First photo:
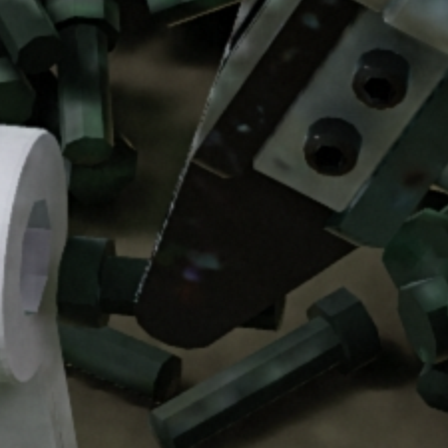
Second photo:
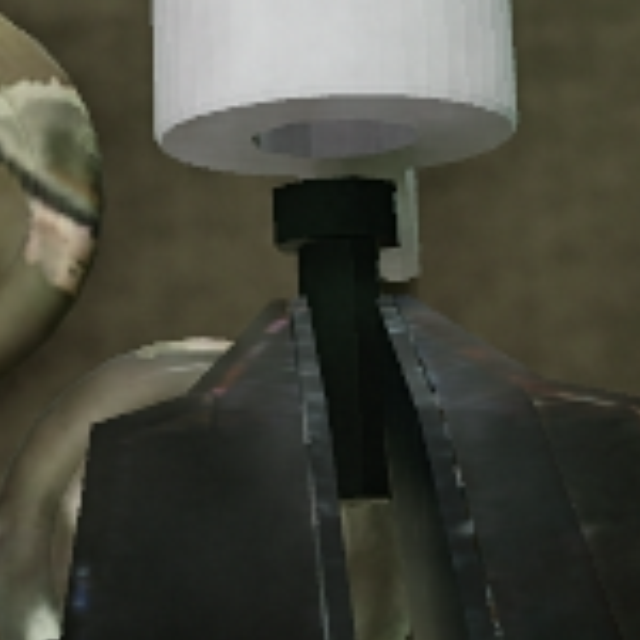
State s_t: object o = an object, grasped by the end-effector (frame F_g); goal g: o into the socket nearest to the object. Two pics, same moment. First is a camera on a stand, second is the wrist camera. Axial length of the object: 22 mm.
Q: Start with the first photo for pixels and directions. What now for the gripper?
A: Move the object 1.9 mm up in the image and 1.7 mm towards the camera. Then slide it straight in.
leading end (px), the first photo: (67, 280)
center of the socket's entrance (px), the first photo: (35, 257)
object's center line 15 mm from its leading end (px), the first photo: (216, 295)
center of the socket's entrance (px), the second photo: (335, 139)
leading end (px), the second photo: (335, 189)
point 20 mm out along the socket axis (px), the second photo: (347, 429)
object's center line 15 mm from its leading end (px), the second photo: (346, 404)
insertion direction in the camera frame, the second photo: [-0.02, -0.97, 0.24]
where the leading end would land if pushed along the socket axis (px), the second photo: (333, 147)
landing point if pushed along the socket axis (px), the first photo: (37, 277)
